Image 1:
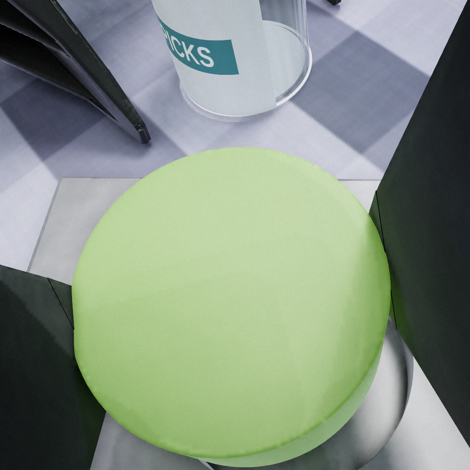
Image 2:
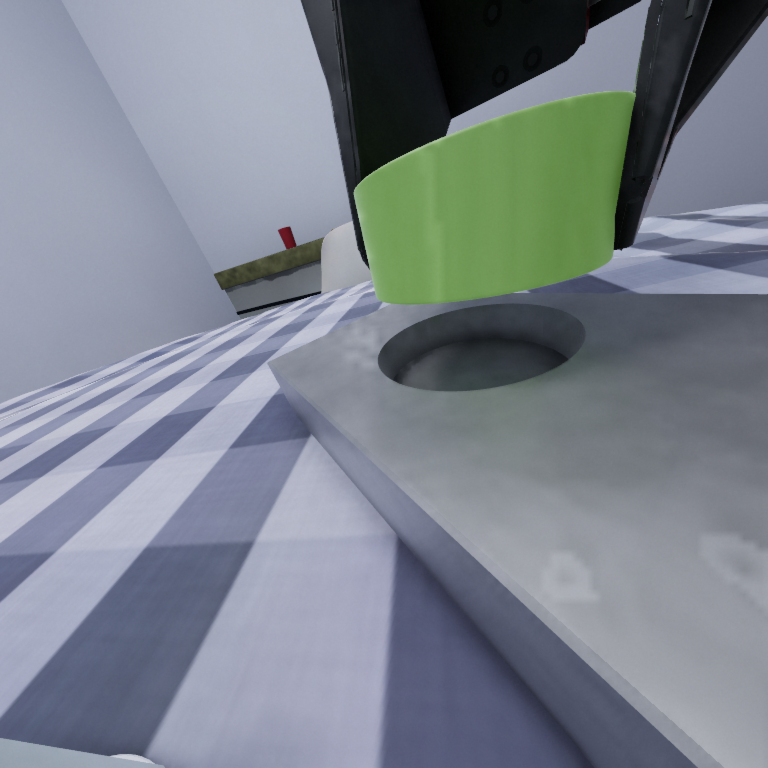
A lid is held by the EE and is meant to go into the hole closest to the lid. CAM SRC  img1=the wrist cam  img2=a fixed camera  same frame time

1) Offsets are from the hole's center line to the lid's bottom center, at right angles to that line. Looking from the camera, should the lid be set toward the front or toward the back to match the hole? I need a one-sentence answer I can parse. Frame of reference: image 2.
It should be set toward the back.

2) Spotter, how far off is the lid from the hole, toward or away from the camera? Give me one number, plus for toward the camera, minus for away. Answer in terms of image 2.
+3 mm

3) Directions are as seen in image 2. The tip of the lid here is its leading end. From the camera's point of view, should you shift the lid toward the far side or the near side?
The far side

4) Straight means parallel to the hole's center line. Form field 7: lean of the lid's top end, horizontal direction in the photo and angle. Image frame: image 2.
Right, 3°

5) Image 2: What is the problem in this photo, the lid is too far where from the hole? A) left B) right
B

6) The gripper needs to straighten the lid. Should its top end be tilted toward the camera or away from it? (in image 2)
toward

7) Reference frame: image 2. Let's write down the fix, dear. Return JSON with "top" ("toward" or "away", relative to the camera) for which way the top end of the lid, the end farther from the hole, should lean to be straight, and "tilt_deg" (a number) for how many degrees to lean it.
{"top": "toward", "tilt_deg": 3}

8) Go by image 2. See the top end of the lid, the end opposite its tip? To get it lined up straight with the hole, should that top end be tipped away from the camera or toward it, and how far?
Toward the camera, 3 degrees.
